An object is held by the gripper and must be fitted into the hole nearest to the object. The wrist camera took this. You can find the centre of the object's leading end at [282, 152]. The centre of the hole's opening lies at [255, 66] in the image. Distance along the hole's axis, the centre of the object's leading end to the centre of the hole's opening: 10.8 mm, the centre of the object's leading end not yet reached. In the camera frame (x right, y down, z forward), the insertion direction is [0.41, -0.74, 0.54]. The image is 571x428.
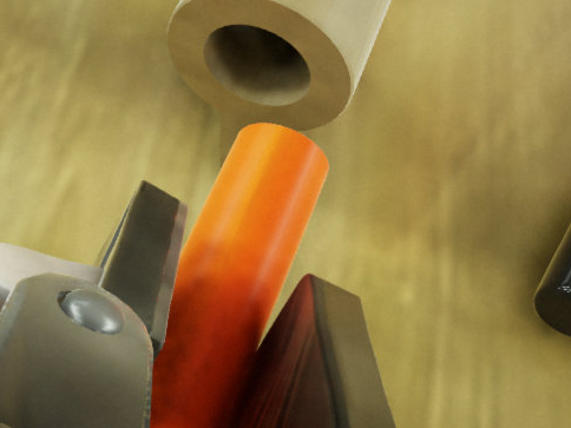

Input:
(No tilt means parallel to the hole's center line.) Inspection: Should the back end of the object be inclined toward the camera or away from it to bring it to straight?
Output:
The back end should be inclined 4° toward the camera.

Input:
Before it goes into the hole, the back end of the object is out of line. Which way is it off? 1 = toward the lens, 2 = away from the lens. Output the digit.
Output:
2

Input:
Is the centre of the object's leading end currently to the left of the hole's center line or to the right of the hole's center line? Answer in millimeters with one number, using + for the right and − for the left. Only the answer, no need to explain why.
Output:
8.9

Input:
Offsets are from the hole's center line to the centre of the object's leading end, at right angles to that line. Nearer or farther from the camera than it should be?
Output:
farther

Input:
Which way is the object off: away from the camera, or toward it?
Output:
away

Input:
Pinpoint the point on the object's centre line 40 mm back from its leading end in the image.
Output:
[171, 406]

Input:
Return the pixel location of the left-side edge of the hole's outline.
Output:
[204, 43]

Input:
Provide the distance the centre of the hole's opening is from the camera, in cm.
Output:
13.7 cm

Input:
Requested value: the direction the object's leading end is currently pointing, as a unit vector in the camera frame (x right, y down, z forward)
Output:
[0.42, -0.77, 0.49]

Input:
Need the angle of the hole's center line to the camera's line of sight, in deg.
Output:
51°

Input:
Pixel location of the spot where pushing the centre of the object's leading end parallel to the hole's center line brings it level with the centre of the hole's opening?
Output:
[306, 99]

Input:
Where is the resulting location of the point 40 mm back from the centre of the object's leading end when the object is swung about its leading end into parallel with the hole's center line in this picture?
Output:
[173, 401]
